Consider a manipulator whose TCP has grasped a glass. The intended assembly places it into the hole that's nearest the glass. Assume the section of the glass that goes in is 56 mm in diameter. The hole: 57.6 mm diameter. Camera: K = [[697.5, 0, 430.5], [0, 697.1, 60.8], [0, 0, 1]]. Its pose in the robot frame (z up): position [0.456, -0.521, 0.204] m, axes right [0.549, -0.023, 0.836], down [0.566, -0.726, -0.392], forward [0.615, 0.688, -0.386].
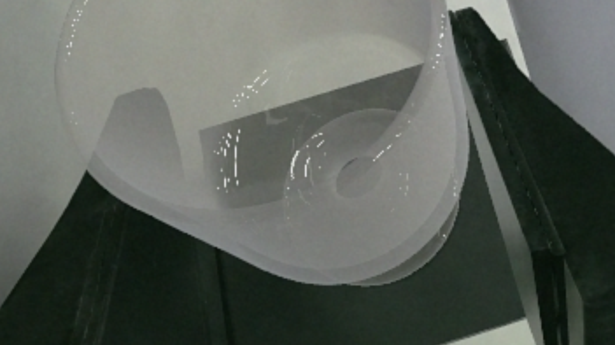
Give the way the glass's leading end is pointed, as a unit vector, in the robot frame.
[0.86, 0.30, -0.42]
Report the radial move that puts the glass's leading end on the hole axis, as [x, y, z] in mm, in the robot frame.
[-1.9, 2.9, -1.1]
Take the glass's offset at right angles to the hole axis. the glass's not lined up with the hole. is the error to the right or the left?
to the right
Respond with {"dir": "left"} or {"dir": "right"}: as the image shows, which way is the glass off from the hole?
{"dir": "right"}
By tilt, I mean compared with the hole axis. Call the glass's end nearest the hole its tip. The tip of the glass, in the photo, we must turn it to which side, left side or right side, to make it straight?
left
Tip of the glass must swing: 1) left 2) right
1
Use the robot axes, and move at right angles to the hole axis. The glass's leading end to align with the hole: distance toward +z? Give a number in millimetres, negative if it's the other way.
-1
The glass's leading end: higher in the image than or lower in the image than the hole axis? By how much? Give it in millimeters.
Lower, 3 mm
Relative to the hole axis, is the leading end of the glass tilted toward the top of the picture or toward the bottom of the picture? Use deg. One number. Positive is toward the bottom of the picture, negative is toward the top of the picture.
3
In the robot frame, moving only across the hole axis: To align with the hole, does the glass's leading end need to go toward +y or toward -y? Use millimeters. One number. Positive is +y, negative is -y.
3
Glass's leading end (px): [371, 194]
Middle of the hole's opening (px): [373, 196]
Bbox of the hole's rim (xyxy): [289, 116, 457, 284]
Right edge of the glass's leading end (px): [459, 192]
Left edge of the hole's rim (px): [289, 197]
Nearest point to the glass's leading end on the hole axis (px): [365, 185]
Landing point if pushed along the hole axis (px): [378, 205]
